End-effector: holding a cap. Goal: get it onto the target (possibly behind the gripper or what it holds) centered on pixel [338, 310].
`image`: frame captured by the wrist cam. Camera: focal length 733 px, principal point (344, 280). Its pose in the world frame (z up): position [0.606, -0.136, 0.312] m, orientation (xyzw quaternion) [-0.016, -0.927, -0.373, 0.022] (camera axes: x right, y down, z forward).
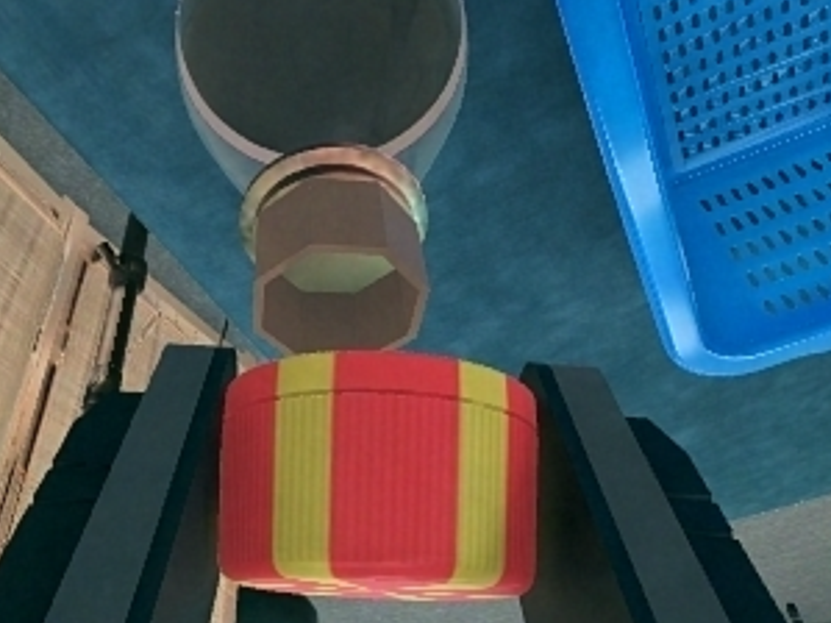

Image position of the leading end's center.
(378, 403)
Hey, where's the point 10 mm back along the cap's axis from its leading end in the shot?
(376, 502)
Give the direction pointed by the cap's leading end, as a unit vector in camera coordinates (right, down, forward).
[0.04, -0.90, 0.44]
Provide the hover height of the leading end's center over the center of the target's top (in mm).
26.2
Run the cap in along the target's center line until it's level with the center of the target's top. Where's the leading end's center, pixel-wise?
(361, 240)
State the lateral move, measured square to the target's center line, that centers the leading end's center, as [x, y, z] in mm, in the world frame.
[3.2, 12.9, 0.0]
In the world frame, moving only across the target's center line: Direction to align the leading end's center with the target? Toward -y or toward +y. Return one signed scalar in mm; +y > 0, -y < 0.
12.9
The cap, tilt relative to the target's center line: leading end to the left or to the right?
right
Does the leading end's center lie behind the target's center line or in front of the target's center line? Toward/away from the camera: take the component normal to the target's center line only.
in front
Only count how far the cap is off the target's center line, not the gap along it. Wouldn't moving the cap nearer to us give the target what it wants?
No
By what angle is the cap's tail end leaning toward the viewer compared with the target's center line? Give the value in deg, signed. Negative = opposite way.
-19.6
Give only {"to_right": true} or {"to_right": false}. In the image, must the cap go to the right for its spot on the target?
{"to_right": false}
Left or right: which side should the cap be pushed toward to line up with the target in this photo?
left
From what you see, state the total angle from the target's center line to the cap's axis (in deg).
20.6
